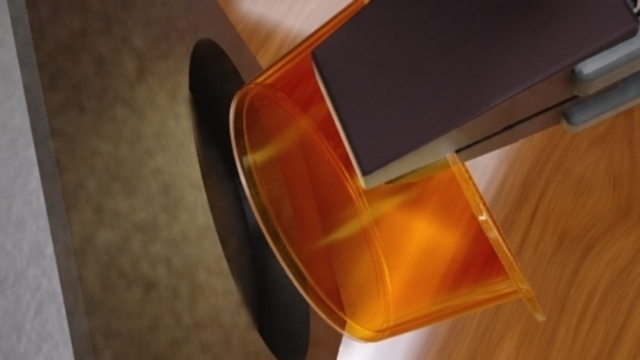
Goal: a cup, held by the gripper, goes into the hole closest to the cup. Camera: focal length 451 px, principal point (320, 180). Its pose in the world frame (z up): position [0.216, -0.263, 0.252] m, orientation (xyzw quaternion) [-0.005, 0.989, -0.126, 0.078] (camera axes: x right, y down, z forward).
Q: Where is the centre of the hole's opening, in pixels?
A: (262, 199)
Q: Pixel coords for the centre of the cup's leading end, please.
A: (318, 207)
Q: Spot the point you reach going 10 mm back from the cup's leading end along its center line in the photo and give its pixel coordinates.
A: (348, 191)
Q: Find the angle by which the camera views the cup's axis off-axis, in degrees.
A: 71.0
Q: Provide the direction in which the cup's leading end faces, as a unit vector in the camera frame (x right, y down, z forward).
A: [-0.84, 0.46, 0.29]
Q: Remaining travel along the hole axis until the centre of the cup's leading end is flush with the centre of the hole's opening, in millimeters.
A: 13 mm
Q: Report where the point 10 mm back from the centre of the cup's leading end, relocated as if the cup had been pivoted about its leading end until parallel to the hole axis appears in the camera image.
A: (352, 197)
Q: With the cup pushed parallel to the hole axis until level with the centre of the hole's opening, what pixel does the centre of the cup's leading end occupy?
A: (274, 219)
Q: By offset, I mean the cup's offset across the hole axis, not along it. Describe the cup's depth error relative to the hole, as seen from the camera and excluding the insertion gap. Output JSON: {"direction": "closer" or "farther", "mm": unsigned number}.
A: {"direction": "farther", "mm": 8}
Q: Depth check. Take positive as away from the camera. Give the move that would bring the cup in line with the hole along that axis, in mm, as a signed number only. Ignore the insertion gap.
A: -8
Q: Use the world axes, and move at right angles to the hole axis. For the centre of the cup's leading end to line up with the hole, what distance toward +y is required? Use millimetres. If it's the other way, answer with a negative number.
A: -4
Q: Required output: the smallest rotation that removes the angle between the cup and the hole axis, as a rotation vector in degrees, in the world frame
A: [4, -15, -8]
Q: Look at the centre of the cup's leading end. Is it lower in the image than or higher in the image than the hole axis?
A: Lower
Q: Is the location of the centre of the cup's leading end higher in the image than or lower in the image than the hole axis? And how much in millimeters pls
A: 6 mm lower
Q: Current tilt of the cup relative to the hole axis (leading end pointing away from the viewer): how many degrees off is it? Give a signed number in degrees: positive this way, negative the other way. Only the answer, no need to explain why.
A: +13.3
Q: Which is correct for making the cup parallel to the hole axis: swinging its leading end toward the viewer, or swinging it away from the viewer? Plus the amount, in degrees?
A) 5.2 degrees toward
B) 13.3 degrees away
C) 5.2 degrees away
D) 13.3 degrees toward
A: D
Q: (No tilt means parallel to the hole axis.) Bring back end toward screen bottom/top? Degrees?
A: Toward screen bottom, 11.7°
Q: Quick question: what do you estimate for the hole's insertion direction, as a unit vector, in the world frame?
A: [0.96, 0.27, 0.00]
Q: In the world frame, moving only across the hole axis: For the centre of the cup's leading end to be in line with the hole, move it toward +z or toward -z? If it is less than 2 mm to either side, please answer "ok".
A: +z
